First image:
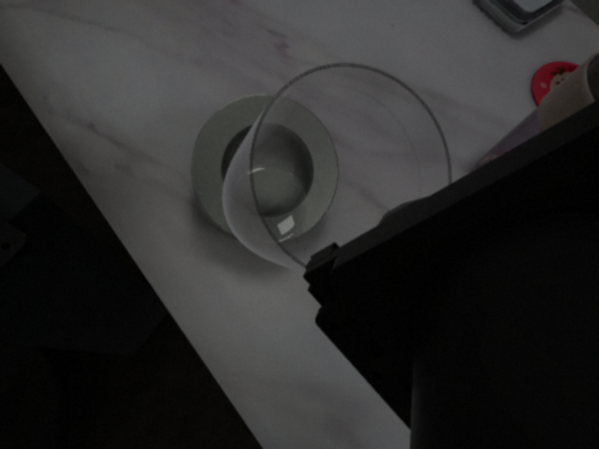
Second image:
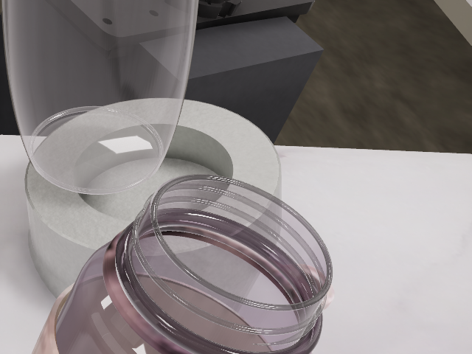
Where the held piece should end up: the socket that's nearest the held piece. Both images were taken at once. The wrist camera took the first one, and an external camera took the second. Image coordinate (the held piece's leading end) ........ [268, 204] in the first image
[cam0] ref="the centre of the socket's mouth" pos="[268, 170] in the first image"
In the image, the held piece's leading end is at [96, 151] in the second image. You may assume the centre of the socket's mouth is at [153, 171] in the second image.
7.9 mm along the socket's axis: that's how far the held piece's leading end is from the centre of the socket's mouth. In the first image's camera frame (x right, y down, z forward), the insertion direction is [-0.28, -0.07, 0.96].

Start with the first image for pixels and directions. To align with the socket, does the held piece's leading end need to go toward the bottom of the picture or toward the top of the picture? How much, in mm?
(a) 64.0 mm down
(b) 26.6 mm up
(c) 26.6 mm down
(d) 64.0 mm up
b
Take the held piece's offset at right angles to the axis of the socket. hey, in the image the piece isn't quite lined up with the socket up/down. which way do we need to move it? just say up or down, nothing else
up
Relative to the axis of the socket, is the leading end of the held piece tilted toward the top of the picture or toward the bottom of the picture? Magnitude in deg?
down, 5.6°
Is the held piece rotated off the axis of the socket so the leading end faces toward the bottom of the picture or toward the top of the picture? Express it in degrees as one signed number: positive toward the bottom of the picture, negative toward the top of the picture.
5.6
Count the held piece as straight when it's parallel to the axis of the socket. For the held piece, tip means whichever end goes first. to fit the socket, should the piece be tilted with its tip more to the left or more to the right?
right
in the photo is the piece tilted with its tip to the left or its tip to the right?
left
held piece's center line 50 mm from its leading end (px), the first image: [285, 198]
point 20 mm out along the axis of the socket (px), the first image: [274, 168]
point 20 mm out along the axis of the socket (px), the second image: [150, 136]
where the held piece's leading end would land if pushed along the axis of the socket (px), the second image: [97, 165]
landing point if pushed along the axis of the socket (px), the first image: [266, 204]
